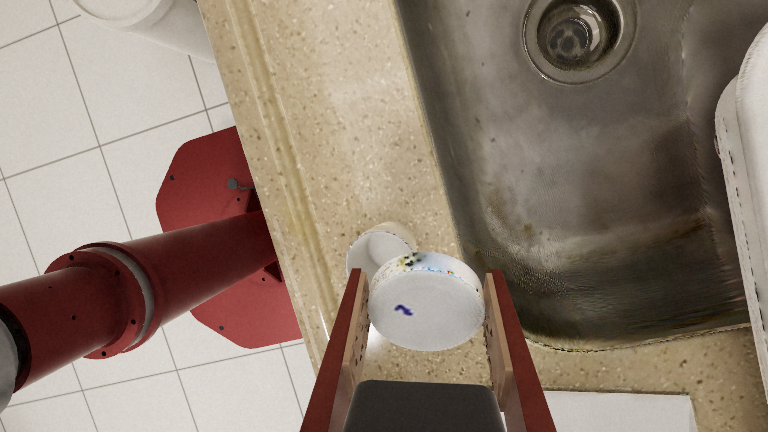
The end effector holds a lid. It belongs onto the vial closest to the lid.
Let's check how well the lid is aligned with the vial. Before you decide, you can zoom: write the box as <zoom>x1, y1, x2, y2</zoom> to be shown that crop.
<zoom>300, 140, 550, 390</zoom>
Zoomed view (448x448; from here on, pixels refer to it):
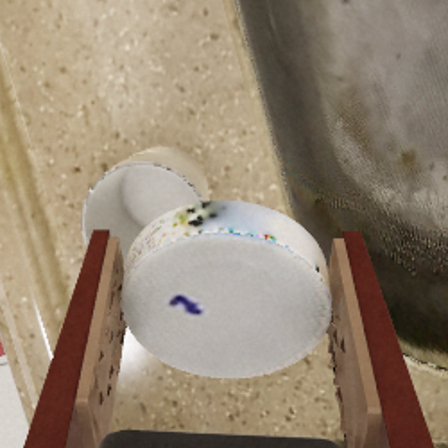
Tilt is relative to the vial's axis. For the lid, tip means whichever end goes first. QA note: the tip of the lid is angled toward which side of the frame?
Left
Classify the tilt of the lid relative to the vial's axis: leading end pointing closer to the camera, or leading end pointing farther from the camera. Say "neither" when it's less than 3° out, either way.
closer
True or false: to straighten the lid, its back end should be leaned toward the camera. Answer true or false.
true
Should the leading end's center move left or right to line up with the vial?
left
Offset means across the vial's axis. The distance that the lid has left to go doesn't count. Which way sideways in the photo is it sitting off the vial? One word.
right
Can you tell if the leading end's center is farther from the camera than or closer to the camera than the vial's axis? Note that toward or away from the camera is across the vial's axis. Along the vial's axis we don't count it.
closer
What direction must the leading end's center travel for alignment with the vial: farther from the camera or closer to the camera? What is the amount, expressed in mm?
farther, 10.3 mm
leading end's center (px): [224, 277]
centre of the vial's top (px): [144, 225]
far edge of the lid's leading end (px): [194, 340]
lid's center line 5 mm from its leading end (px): [224, 294]
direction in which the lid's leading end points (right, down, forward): [0.09, -0.54, 0.84]
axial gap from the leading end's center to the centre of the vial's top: 53.1 mm
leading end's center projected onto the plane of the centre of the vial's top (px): [228, 216]
